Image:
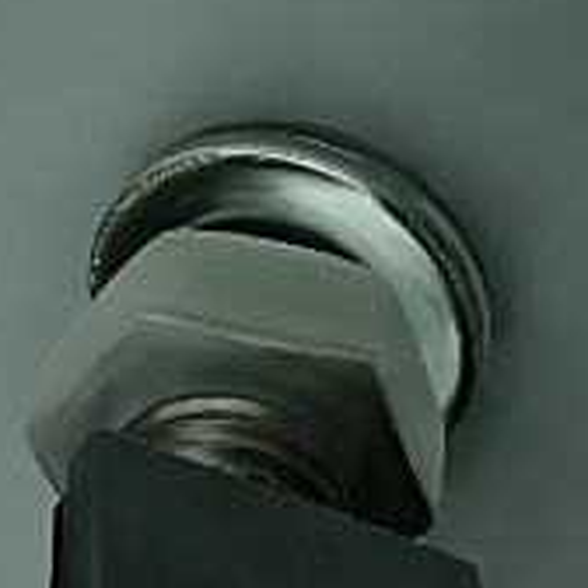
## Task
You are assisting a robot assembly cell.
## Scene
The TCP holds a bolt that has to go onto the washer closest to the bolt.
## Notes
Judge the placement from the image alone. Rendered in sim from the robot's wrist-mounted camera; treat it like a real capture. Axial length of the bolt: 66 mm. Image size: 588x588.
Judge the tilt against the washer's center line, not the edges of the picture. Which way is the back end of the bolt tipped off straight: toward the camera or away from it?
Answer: The back end is tipped toward the camera.

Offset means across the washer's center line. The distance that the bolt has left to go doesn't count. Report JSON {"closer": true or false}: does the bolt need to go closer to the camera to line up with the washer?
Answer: {"closer": false}

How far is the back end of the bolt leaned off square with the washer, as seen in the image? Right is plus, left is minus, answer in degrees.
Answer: 10°
